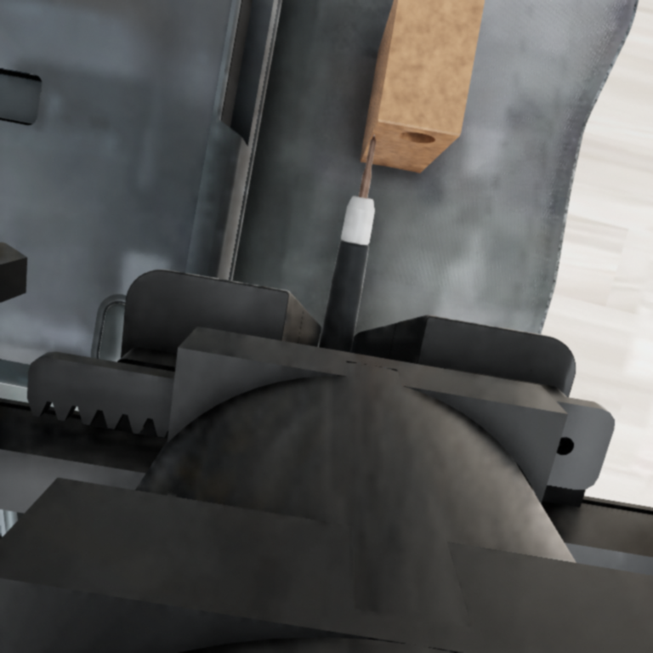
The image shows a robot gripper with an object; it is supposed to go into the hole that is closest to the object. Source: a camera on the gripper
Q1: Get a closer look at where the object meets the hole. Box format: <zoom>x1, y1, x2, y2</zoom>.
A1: <zoom>300, 90, 480, 270</zoom>
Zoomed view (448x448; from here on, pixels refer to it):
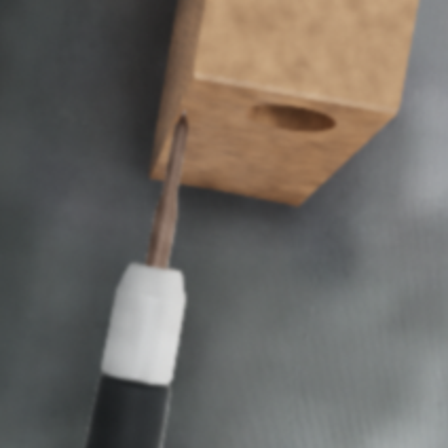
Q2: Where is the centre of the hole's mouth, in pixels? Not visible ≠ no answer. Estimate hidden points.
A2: (290, 118)
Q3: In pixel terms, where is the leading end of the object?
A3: (185, 109)
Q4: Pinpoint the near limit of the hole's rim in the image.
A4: (294, 106)
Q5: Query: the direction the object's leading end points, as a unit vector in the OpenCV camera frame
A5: [0.17, -0.95, -0.25]
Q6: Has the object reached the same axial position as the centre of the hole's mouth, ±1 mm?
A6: yes
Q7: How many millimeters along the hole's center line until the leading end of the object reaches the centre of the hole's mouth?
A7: 0 mm
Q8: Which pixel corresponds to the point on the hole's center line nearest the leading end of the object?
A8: (290, 119)
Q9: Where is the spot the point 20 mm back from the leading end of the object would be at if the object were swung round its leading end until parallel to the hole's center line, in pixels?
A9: (153, 293)
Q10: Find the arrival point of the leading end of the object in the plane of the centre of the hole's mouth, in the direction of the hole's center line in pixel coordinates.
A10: (185, 107)
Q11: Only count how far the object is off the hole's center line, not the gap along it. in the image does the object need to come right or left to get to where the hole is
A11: right
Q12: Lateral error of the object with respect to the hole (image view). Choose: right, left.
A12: Left
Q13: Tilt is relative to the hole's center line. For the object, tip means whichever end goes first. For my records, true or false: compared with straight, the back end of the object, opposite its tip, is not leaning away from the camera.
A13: False
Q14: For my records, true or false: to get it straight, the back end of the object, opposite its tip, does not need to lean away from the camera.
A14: True
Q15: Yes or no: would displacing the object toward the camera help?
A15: Yes
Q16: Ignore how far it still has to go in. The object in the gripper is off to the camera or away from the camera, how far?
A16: Away from the camera, 2 mm.
